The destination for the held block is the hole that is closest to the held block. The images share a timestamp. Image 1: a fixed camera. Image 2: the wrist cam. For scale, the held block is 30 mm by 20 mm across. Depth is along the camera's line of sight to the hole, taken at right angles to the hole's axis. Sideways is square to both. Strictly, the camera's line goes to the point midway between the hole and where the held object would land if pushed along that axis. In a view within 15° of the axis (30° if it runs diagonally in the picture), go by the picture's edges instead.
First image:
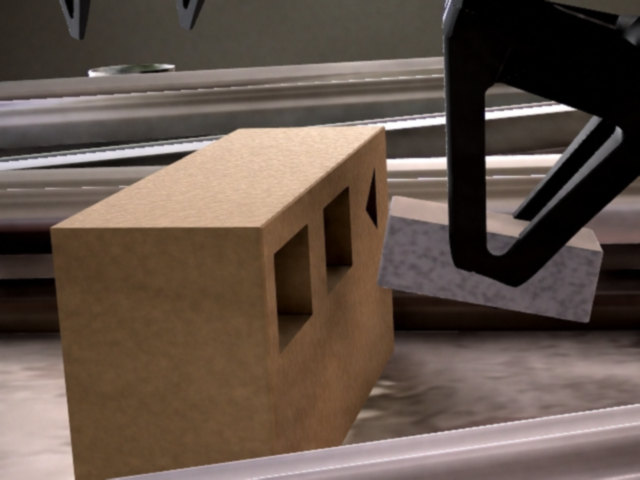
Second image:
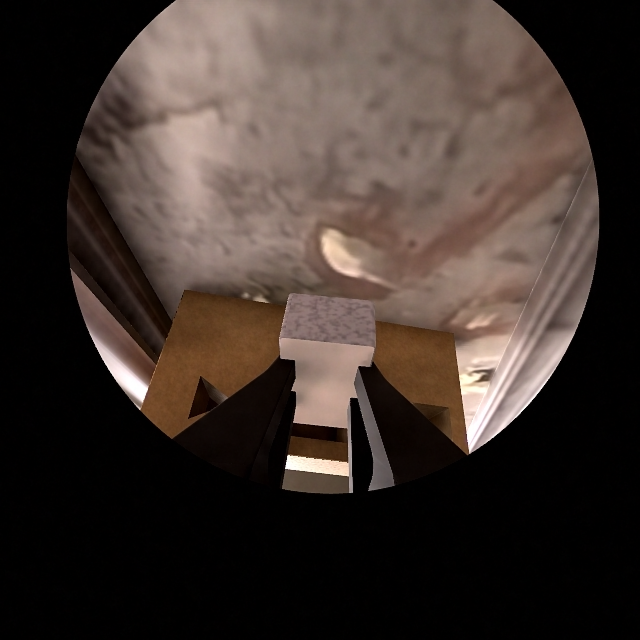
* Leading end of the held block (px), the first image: (384, 239)
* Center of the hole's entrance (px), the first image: (338, 238)
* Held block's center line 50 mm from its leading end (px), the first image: (562, 269)
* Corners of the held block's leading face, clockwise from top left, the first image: (392, 194), (381, 261), (376, 286), (388, 215)
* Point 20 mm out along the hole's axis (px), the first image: (408, 238)
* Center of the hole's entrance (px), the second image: (316, 413)
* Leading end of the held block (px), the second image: (320, 405)
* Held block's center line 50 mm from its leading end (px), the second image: (328, 333)
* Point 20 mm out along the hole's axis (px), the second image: (323, 401)
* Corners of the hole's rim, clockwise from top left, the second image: (285, 384), (351, 393), (349, 443), (277, 434)
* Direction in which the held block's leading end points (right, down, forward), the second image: [-0.05, 0.68, 0.73]
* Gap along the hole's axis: 13.2 mm
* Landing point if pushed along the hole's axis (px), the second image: (316, 412)
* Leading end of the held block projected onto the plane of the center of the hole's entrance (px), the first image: (338, 239)

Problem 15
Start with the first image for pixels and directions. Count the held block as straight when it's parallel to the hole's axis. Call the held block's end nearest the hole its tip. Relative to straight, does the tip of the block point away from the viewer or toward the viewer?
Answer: toward

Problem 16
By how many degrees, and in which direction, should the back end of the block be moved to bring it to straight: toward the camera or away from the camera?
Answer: 10°, toward the camera

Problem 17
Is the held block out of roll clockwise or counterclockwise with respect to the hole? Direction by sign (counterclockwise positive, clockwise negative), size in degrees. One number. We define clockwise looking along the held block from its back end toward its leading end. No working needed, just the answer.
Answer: -1

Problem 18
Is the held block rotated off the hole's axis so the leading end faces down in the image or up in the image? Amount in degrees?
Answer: Up, 10 degrees

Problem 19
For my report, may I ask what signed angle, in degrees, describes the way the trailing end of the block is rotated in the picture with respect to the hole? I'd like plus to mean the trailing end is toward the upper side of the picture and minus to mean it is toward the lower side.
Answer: -10°

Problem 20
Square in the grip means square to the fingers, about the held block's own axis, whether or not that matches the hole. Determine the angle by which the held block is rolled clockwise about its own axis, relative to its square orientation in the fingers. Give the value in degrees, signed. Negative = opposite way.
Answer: +1

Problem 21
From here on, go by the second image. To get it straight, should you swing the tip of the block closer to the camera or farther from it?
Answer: farther

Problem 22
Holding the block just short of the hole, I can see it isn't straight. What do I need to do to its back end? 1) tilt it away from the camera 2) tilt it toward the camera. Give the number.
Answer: 2
